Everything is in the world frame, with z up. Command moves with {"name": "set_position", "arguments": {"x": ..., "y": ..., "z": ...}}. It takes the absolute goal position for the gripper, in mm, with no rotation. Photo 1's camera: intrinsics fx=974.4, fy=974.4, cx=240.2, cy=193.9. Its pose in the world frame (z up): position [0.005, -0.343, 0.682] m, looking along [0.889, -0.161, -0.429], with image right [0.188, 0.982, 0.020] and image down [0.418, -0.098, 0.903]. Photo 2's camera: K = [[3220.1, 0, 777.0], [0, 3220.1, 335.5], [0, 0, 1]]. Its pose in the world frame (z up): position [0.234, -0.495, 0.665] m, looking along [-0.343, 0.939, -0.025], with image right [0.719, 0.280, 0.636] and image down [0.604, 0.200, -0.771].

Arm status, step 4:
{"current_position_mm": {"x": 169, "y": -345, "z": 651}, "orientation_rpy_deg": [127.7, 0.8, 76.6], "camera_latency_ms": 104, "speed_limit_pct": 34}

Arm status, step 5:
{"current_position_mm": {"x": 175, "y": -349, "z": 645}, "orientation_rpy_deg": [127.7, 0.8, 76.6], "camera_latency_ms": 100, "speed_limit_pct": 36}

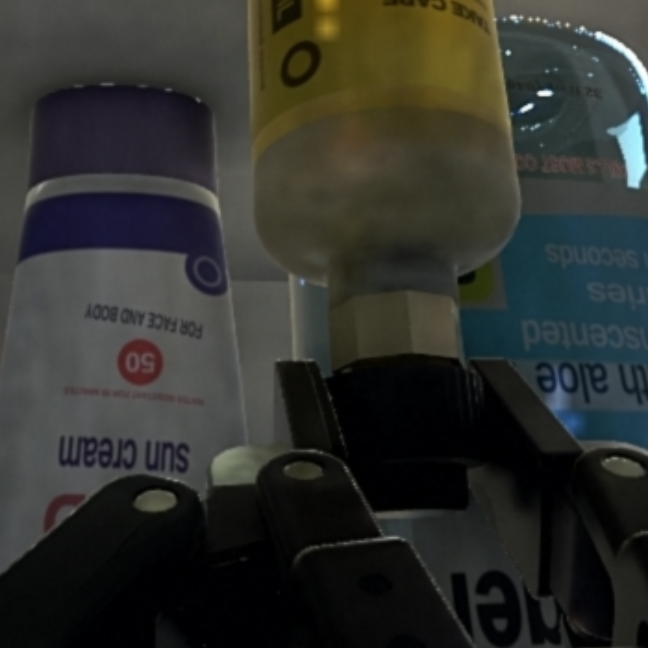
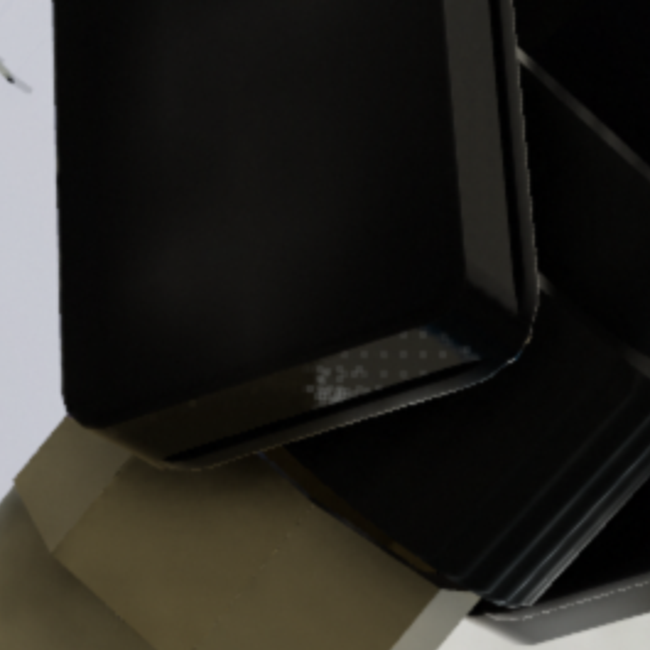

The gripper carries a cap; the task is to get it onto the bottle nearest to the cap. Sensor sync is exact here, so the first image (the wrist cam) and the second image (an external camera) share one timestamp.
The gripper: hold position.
{"name": "set_position", "arguments": {"x": 175, "y": -349, "z": 645}}
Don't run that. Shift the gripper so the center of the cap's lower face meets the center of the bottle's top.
{"name": "set_position", "arguments": {"x": 175, "y": -348, "z": 643}}
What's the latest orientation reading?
[127.7, 0.8, 76.6]
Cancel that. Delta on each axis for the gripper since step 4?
{"x": 6, "y": -4, "z": -6}
